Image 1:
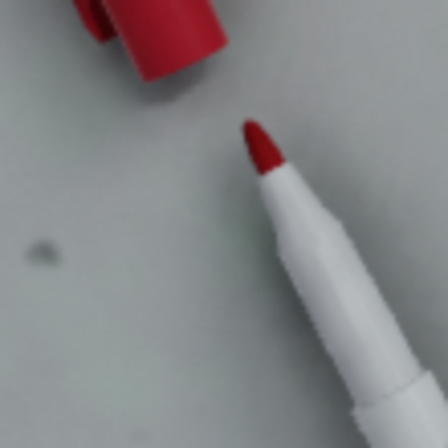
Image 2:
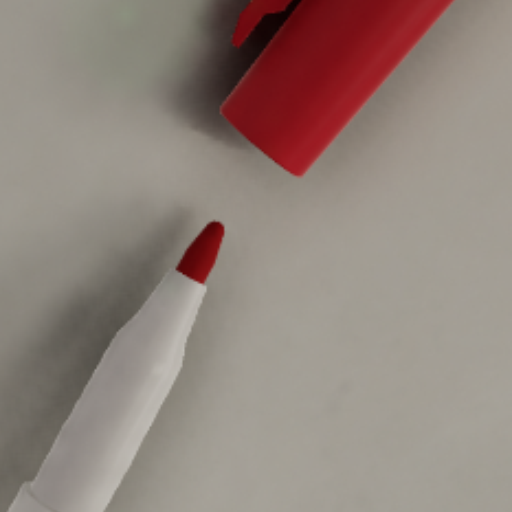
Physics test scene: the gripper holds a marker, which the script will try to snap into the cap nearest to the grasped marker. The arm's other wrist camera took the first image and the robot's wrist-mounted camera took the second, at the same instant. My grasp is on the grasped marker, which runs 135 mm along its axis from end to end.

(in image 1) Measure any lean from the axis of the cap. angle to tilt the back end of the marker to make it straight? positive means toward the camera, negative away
-13°
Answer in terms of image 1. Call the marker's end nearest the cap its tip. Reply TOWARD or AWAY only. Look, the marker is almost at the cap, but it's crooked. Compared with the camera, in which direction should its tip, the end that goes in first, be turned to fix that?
TOWARD
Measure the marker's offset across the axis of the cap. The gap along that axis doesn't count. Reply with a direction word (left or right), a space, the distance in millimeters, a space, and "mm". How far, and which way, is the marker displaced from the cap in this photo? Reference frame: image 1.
right 3.4 mm
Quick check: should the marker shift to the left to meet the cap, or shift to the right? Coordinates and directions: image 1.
It should shift to the left.
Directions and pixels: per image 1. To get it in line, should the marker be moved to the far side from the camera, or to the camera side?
To the camera side, 1.1 mm.
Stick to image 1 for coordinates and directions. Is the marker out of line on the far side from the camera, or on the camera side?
On the far side from the camera, 1.1 mm.
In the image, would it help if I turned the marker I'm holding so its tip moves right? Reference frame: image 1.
Yes
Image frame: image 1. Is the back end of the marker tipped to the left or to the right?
right
